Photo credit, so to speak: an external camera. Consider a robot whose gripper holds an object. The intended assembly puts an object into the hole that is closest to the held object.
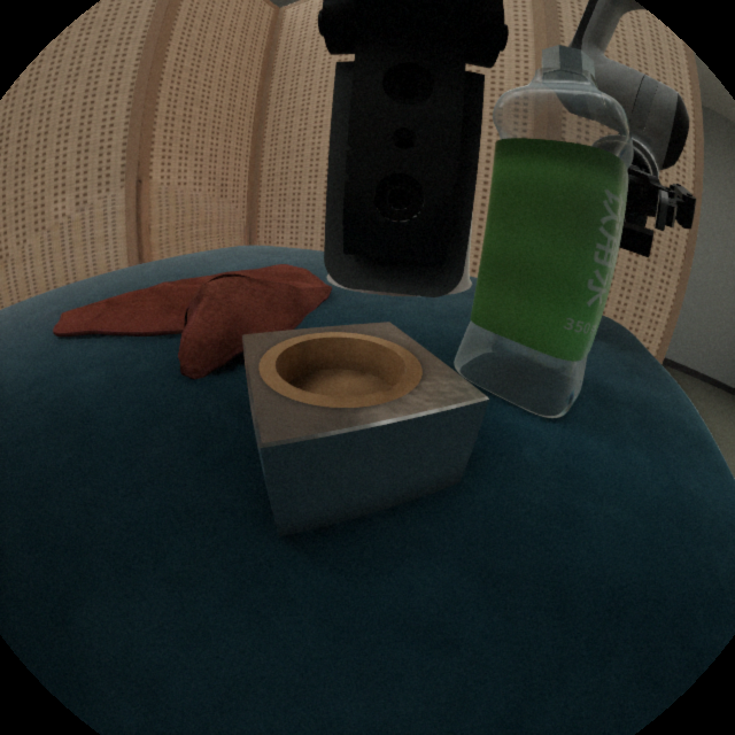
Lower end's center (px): [399, 275]
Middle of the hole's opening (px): [341, 361]
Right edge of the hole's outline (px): [406, 366]
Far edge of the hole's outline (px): [347, 337]
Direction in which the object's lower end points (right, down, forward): [0.00, 0.86, 0.50]
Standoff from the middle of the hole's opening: 23.6 mm
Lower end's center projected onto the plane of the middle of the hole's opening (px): [389, 367]
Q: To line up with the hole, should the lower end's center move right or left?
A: Left
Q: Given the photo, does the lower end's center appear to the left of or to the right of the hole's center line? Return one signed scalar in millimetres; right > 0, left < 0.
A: 12.4
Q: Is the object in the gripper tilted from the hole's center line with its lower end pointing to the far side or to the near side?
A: Far side
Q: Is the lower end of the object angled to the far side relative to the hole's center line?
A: Yes
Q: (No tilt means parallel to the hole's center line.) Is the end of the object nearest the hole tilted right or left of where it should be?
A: right
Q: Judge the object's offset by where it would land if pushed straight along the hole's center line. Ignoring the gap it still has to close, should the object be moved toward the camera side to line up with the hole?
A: No
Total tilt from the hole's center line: 5°
